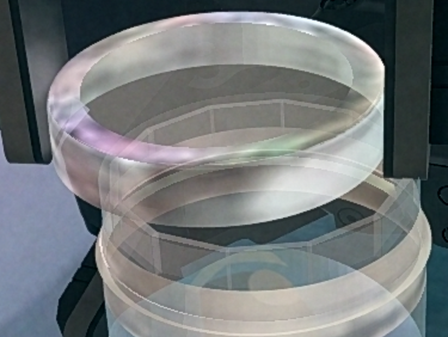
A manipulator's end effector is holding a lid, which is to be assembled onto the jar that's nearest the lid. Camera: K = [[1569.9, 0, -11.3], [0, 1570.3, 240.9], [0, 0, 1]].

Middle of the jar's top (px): (256, 171)
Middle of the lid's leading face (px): (217, 138)
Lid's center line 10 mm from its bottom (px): (214, 85)
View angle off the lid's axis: 61 deg
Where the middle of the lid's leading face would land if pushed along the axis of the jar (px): (217, 146)
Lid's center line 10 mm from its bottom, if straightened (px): (213, 85)

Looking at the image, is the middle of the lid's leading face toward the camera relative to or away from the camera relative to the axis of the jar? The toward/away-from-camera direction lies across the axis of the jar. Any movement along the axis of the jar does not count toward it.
Away

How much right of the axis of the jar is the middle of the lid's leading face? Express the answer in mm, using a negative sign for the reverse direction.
-6.1

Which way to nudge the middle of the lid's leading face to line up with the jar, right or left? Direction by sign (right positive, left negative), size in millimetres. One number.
+6.1

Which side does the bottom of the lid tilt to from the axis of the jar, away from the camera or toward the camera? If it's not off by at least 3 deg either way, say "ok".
ok
